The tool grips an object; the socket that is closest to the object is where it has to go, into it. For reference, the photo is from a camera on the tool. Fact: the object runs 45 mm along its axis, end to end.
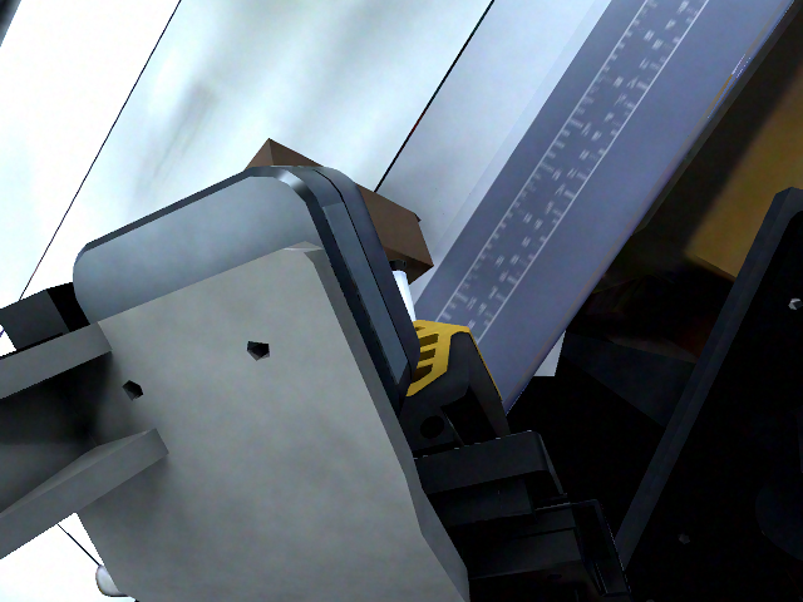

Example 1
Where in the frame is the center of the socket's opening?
[393, 267]

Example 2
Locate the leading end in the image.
[396, 275]

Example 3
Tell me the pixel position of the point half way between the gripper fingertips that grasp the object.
[401, 334]

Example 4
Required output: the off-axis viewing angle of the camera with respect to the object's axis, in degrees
57.3

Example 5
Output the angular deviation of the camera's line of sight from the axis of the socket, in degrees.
56.6

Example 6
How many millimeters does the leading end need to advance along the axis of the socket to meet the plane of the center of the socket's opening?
7.4 mm

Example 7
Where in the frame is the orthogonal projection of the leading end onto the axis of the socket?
[397, 281]

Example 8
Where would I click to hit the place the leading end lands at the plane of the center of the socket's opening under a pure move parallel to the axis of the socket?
[391, 261]

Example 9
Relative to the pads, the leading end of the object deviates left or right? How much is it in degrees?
Can't tell exactly from this view: probably between 6.0° left and 28.0° right. A closer look or another angle would help.

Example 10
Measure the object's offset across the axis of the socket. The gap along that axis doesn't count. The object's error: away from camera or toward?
Toward the camera.

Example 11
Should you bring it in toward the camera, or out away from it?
Out away from it
